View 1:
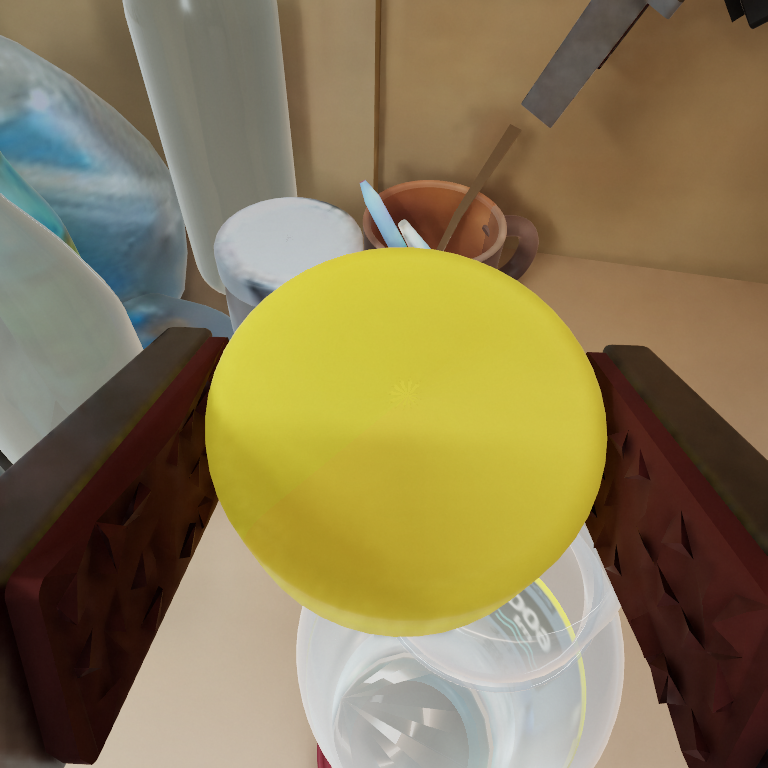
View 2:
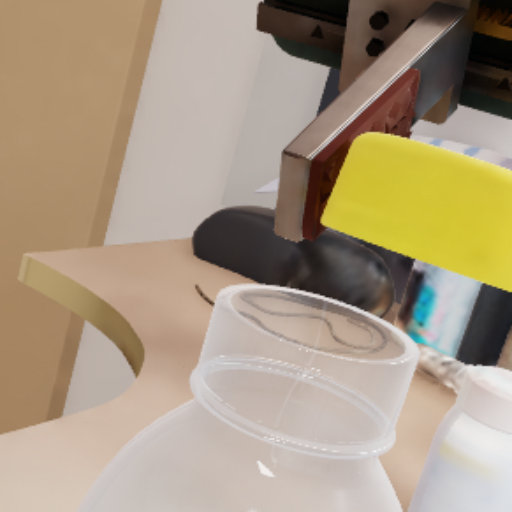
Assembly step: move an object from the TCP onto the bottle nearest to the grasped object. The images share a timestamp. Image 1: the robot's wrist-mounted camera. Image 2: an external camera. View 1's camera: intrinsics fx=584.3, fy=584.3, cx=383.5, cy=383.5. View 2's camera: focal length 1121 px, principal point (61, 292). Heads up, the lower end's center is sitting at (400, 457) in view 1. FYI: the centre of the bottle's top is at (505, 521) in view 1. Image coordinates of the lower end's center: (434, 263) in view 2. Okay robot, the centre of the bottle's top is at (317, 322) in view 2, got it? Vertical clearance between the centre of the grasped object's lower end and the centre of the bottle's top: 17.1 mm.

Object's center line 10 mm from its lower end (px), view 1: (403, 425)
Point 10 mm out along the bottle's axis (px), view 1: (519, 487)
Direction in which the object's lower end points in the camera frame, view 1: [-0.01, 0.46, 0.89]
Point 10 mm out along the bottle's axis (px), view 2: (333, 270)
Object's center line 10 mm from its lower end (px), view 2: (456, 207)
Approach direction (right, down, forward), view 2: [-0.21, 0.93, 0.31]
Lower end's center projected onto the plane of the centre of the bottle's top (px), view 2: (402, 355)
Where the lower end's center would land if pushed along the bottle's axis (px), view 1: (394, 519)
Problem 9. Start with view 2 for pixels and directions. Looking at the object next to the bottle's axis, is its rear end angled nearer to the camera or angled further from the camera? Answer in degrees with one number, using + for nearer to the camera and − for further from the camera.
-11
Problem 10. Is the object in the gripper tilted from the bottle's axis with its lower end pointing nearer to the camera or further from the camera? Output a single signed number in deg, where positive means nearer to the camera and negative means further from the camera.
11
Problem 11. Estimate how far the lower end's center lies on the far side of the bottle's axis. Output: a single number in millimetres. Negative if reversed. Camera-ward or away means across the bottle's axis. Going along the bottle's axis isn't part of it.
-3.8
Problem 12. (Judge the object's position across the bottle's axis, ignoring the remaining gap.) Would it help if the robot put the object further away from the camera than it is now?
Yes
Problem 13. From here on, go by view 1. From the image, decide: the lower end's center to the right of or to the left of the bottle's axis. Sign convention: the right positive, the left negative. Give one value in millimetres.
-15.4
